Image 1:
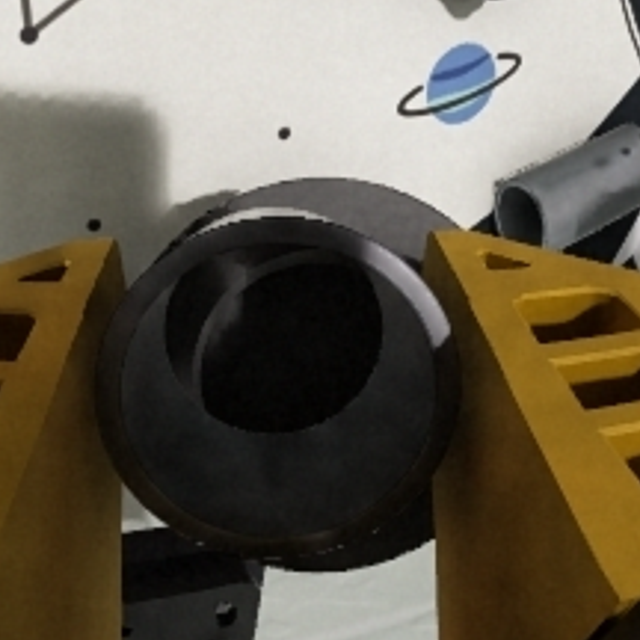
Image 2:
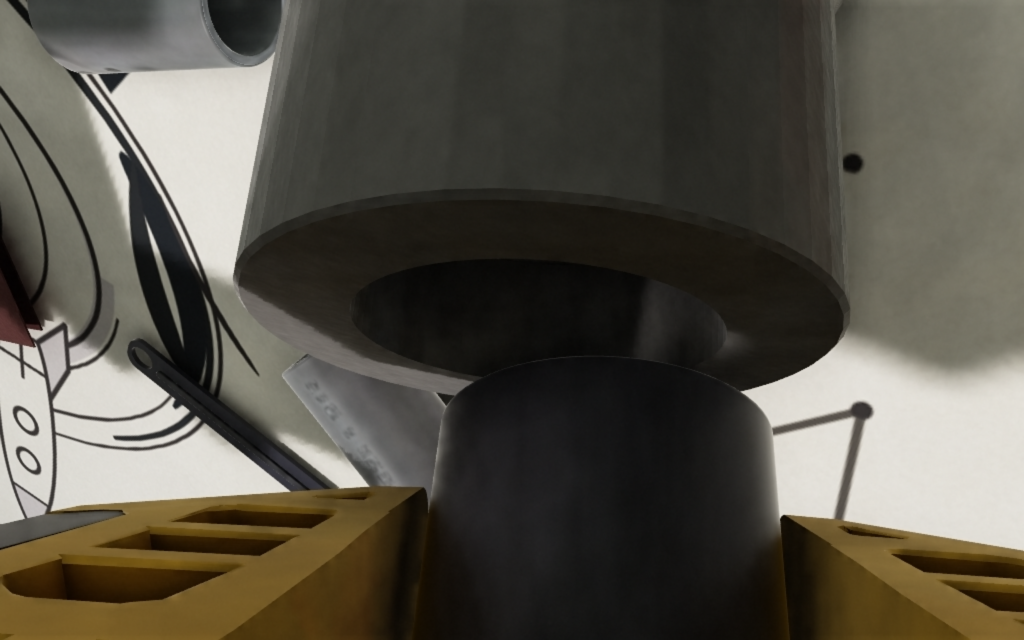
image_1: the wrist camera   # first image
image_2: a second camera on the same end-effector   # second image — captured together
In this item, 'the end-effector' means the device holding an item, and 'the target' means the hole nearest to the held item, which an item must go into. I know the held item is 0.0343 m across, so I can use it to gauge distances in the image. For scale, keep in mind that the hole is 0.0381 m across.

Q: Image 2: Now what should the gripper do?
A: Swing the item's tail end 13° farther from the camera, pivoting on its leading end. Move the item 0.008 m left and 0.006 m closer to the camera. Then push it straight in.

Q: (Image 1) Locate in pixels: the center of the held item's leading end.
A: [273, 332]

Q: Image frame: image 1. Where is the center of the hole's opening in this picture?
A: [325, 374]

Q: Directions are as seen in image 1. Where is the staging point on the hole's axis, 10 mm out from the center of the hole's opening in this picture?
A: [331, 374]

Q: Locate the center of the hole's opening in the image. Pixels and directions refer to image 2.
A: [536, 333]

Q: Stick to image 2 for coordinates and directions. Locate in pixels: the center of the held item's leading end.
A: [603, 437]

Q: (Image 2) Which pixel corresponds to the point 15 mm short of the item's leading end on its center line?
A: [599, 579]

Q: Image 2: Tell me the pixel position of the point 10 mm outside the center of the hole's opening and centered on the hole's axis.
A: [529, 428]

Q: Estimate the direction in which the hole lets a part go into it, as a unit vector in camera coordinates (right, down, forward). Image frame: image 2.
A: [0.07, -0.94, 0.33]

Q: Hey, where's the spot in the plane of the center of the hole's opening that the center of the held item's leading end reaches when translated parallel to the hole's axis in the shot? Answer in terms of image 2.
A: [607, 354]

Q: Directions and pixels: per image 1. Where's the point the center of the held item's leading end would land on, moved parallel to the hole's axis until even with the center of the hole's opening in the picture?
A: [272, 335]
